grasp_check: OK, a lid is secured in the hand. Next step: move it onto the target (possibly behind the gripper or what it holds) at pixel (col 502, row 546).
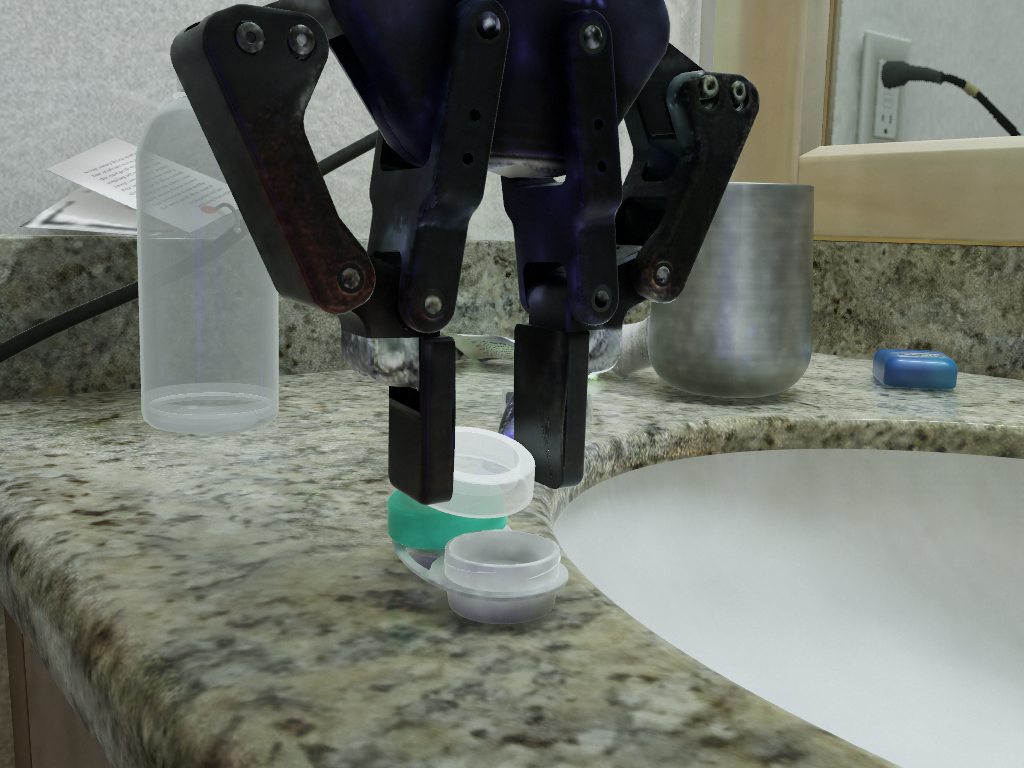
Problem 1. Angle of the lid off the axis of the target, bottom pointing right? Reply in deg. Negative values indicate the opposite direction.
-7.9
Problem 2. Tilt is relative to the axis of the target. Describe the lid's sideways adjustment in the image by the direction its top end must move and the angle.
Left, 7.9°
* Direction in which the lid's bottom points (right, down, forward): [-0.16, 0.91, 0.38]
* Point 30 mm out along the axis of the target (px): (504,421)
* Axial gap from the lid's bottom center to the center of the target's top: 11.7 mm
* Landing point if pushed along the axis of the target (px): (468,530)
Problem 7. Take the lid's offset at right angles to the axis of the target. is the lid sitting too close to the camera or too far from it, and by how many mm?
too far from the camera, 11.8 mm
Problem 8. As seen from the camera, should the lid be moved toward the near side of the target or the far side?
near
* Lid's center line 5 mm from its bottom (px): (471,466)
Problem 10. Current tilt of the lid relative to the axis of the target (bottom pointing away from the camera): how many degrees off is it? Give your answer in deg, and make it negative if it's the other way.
13.5
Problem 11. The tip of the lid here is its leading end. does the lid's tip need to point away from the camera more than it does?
no
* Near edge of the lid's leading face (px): (465,517)
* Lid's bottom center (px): (468,484)
